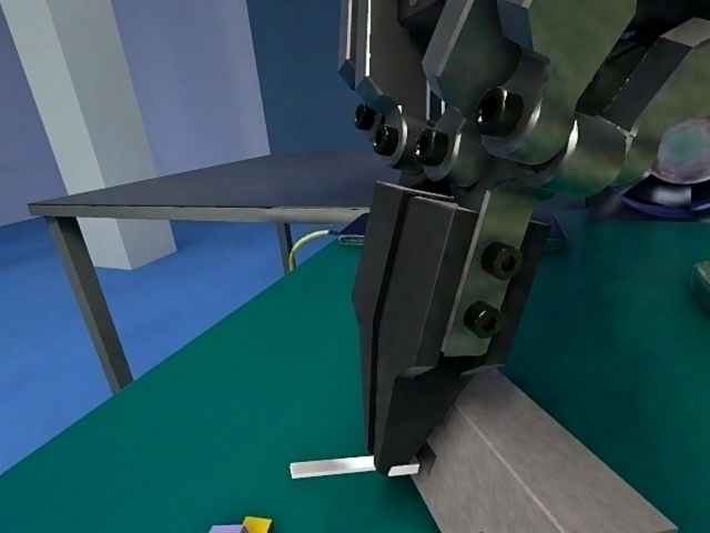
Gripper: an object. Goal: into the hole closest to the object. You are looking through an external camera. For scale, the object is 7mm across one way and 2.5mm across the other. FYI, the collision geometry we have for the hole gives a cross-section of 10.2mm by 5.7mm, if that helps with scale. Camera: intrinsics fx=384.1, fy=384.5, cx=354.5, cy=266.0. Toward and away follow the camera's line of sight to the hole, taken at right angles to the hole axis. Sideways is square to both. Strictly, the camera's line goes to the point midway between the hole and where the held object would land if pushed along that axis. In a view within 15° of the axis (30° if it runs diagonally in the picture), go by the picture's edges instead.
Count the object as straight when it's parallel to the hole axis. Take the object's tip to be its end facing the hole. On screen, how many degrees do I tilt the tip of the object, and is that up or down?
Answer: 2°, down

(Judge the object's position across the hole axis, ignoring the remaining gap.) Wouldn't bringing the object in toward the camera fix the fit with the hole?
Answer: Yes

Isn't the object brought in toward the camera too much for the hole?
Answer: No

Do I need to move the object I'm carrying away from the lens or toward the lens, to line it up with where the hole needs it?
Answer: I need to move it toward the lens.

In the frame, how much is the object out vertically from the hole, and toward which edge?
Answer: 1.4 mm, toward the bottom edge

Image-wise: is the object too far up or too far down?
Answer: Too far down

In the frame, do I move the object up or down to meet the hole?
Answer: up

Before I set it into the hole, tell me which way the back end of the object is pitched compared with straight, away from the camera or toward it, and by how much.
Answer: Away from the camera by 2°

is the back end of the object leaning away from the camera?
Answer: yes
